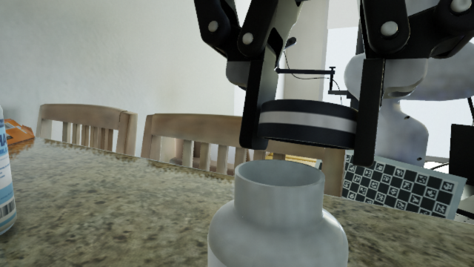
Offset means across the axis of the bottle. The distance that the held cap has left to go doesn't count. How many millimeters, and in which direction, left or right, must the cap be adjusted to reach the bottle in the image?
9 mm, left

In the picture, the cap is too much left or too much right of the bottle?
Too much right

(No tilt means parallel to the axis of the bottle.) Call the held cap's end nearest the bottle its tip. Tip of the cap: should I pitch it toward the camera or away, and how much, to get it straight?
Away, 13°

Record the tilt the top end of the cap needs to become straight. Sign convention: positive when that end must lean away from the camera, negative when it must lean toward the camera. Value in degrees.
-13°

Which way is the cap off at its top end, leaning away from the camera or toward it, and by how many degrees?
Away from the camera, 13°

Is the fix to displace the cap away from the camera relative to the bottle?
No

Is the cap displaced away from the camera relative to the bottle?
Yes

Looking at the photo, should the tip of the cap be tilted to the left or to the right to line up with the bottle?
To the right.

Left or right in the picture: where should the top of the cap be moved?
Left
